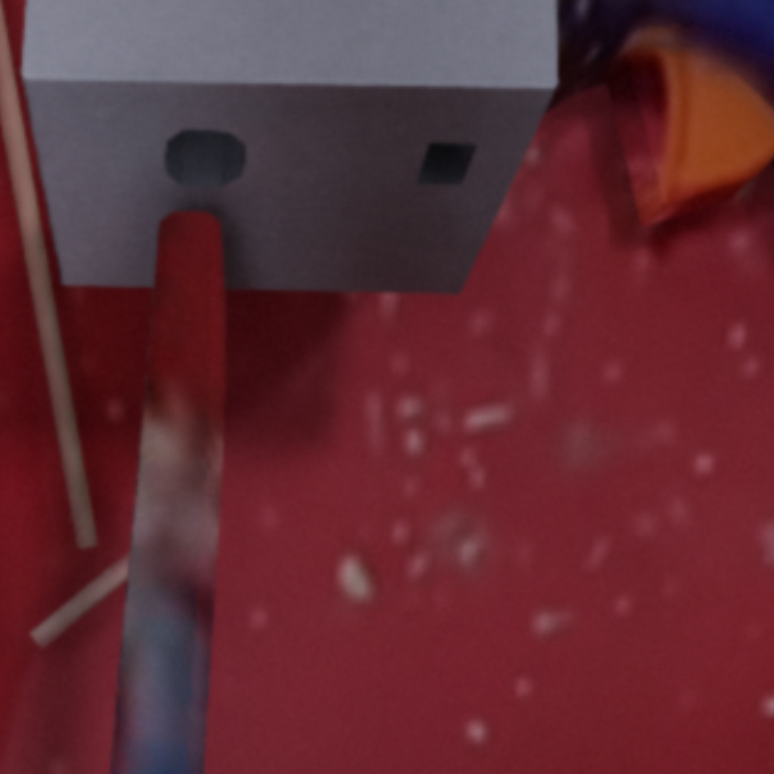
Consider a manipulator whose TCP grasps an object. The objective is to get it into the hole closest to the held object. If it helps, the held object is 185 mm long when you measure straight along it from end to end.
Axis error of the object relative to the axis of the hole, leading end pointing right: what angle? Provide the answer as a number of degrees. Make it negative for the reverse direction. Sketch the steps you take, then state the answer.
Leading end at (189, 232)
50 mm back along its center line: (176, 547)
If it were straight, that would be at (177, 547)
The difference has a component of 0.8 px left
At about 6.94 px/mm, that's 0.8 / 6.94 = 0.1 mm
Its tail end leans asin(0.1 / 50) = 0° that way
Final answer: 0
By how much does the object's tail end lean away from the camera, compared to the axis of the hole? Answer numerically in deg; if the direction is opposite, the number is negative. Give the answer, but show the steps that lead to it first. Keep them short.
Leading end at (189, 232)
50 mm back along its center line: (176, 547)
If it were straight, that would be at (177, 547)
The difference has a component of 0.6 px closer to the camera
At about 2.96 px/mm, that's 0.6 / 2.96 = 0.2 mm
Its tail end leans asin(0.2 / 50) = 0° that way
Final answer: 0
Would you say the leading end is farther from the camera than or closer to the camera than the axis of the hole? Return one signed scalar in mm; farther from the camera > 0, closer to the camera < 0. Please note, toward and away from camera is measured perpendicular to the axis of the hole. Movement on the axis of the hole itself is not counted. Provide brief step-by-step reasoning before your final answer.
Leading end at (189, 232), hole at (205, 160)
Gap along the axis ≈ 5.7 mm
Pushed straight in, it lands at (191, 198)
Its miss has a component of 38.9 px farther from the camera
Scale that way ≈ 5.87 px/mm
Offset = 38.9 / 5.87 = 6.6 mm
Final answer: 6.6
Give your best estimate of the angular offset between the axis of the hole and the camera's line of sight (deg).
45
